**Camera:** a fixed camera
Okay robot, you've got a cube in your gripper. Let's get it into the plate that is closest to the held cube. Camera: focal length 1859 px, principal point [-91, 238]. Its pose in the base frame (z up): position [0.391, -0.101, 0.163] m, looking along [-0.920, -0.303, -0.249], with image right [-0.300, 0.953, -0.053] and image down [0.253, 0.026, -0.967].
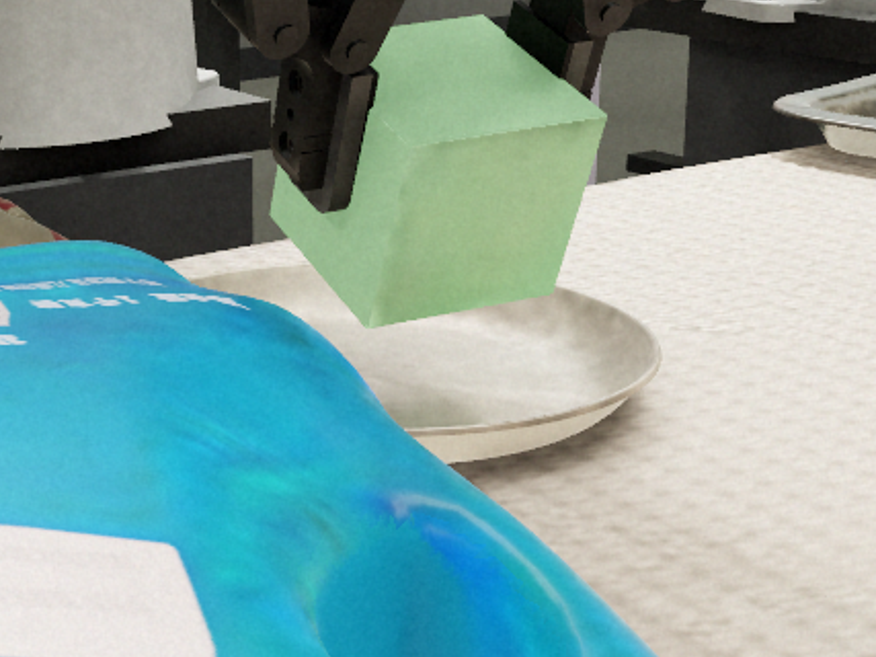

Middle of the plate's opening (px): [365, 333]
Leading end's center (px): [407, 254]
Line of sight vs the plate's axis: 72°
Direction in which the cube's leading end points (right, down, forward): [-0.03, 0.83, 0.56]
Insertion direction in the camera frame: [0.05, 0.97, 0.25]
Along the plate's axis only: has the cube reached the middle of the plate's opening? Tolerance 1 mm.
No
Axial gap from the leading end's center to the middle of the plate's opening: 25.3 mm
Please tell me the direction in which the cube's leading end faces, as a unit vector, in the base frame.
[-0.30, -0.17, -0.94]
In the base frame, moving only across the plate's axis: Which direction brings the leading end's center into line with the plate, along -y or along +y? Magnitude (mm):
-y, 10.6 mm
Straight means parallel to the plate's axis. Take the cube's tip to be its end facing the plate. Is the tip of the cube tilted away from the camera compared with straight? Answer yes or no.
yes
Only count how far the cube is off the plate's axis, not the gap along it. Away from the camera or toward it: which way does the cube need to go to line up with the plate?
away
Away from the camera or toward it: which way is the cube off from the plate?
toward
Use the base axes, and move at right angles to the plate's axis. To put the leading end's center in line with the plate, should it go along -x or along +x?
-x
